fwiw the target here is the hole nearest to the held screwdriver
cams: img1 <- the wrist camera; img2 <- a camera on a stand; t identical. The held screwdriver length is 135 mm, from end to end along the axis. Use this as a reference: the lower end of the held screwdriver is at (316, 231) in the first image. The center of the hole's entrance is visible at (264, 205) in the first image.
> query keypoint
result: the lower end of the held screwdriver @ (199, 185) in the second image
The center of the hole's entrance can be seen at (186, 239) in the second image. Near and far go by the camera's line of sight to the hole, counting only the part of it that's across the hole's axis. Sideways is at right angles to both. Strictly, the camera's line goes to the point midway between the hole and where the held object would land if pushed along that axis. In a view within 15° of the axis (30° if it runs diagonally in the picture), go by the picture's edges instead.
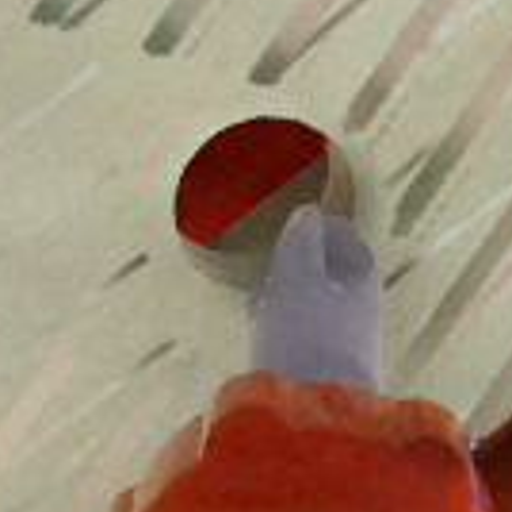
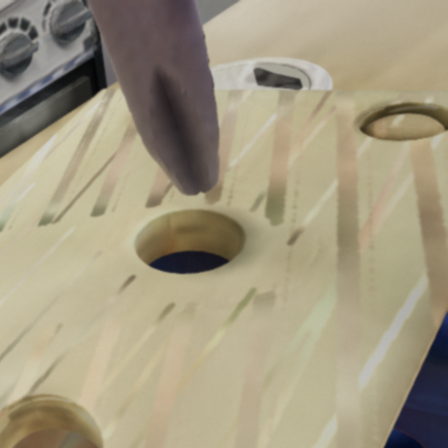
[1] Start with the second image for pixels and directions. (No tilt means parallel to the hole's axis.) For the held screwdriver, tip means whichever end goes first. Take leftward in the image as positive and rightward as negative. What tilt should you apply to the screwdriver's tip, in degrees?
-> 11°
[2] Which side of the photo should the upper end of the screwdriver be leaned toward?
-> The right.
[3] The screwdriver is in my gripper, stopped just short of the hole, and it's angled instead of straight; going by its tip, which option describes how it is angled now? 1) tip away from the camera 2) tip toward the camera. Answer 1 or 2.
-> 1
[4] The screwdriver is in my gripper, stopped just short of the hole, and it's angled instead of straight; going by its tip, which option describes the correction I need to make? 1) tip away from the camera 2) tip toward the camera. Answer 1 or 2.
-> 2
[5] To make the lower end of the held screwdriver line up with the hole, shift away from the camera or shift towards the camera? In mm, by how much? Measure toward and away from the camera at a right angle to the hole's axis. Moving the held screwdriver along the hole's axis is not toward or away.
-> Towards, 1.5 mm
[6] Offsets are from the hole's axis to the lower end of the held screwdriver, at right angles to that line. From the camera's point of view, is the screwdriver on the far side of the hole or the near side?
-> The far side
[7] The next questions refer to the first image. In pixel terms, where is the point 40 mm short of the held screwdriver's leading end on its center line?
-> (314, 446)
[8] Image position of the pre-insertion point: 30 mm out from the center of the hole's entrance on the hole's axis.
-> (353, 338)
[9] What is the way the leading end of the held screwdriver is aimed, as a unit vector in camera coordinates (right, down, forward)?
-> [-0.05, -0.28, 0.96]
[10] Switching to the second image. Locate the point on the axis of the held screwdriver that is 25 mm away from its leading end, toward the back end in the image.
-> (150, 28)
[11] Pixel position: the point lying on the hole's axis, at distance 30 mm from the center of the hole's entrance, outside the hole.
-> (183, 41)
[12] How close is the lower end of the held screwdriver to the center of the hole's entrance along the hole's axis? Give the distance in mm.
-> 8.7 mm
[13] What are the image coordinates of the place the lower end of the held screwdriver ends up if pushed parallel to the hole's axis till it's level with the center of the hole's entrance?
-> (199, 232)
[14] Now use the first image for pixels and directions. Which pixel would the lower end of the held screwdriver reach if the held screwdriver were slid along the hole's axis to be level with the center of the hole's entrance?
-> (291, 196)
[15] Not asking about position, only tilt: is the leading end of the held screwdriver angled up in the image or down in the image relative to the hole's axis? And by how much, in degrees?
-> Up, 1 degree
